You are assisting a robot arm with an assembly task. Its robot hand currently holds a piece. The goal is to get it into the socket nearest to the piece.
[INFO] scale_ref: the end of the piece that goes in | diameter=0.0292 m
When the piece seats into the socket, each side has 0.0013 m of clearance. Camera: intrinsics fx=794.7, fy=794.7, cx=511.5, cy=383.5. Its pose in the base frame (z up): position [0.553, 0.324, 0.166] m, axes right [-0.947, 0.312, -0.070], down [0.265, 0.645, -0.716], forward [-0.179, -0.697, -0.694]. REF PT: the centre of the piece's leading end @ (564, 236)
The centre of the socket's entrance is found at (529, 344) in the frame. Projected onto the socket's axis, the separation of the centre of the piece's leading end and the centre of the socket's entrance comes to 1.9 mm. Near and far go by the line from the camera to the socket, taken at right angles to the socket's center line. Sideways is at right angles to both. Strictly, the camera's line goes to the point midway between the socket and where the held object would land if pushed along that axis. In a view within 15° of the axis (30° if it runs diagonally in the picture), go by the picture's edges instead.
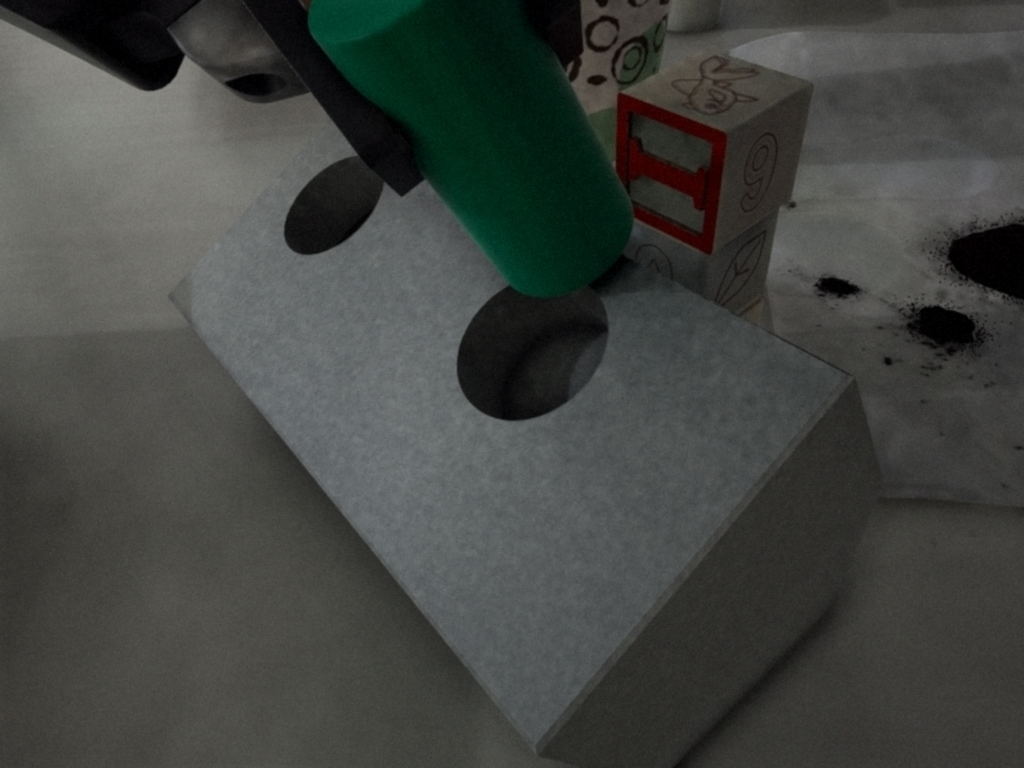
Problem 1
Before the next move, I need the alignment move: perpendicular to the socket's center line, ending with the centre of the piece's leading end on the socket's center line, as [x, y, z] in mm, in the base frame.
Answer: [14.1, 15.8, -8.7]
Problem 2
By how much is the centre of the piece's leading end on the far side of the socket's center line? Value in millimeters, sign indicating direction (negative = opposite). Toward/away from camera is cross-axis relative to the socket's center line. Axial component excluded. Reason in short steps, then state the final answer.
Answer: Leading end at (564, 236), socket at (529, 344)
Gap along the axis ≈ 1.9 mm
Pushed straight in, it lands at (568, 242)
Its miss has a component of 56.0 px to the far side
Scale that way ≈ 3.81 px/mm
Offset = 56.0 / 3.81 = 14.7 mm
So: 14.7
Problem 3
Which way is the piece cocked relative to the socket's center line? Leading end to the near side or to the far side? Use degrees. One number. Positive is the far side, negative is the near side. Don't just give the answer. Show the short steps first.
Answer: If it were straight, the piece would be seen about 46° from end-on
It's seen about 47° from end-on
Its rear end leans 47 - 46 = 1° to the far side, so its leading end points to the near side
So: -1
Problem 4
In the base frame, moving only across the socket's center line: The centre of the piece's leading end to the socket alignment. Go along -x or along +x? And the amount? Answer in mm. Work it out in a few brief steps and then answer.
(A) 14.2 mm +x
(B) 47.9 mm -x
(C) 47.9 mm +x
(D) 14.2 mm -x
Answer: Move right ≈ -17.6 mm, along [-0.89, -0.07, 0.45]
Move to the far side ≈ -14.7 mm, along [0.10, -0.99, 0.05]
x: -17.6 × -0.89 + -14.7 × 0.1 = 14.2 mm
So: A
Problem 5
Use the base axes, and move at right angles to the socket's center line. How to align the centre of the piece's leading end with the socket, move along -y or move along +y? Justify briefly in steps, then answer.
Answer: Move right ≈ -17.6 mm, along [-0.89, -0.07, 0.45]
Move to the far side ≈ -14.7 mm, along [0.10, -0.99, 0.05]
y: -17.6 × -0.07 + -14.7 × -0.99 = 15.8 mm
So: +y
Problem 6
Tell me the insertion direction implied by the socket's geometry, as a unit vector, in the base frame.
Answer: [-0.44, -0.09, -0.89]
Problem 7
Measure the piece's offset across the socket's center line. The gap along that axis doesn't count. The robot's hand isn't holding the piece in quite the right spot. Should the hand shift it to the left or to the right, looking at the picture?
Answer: It should shift it to the left.
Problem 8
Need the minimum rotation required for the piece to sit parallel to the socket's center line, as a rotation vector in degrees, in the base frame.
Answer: [-1, 0, 1]
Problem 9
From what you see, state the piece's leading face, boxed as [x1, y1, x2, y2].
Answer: [500, 178, 635, 298]
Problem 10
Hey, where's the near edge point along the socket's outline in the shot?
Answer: (568, 400)
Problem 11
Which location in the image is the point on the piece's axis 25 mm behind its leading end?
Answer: (504, 145)
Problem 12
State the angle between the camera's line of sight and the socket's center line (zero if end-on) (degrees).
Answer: 42
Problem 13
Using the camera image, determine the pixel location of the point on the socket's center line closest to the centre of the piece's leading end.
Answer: (524, 338)
